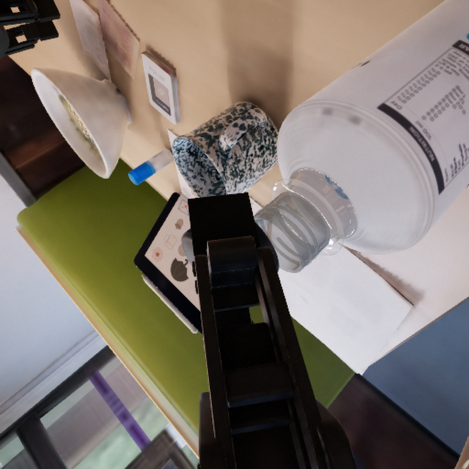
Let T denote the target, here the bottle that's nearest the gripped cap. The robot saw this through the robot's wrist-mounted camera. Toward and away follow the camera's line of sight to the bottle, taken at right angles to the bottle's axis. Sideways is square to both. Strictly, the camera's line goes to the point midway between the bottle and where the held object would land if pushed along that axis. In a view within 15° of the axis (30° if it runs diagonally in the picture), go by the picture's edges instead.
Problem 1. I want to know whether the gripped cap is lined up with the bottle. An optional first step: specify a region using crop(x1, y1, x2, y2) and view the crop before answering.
crop(170, 140, 320, 290)
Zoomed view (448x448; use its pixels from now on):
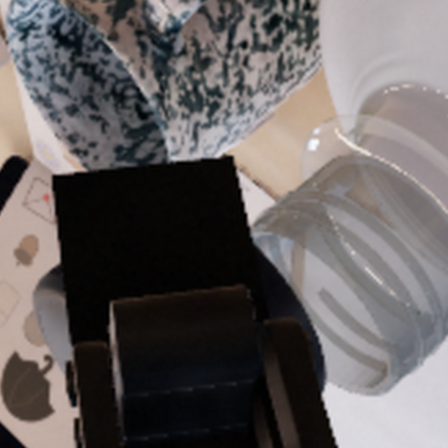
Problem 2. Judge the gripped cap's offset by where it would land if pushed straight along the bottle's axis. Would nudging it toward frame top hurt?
Yes
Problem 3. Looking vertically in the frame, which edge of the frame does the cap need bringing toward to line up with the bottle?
The bottom edge
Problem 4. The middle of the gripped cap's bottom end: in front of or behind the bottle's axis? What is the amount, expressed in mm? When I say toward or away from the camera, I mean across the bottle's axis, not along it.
3 mm behind
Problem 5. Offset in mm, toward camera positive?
-3 mm
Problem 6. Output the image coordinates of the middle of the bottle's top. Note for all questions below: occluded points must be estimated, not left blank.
(311, 315)
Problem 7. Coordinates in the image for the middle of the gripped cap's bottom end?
(229, 298)
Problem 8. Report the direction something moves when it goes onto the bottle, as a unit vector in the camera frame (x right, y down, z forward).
[0.71, -0.59, 0.37]
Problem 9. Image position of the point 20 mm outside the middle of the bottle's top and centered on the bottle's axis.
(185, 426)
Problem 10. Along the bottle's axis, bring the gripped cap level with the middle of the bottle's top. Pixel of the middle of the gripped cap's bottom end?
(260, 272)
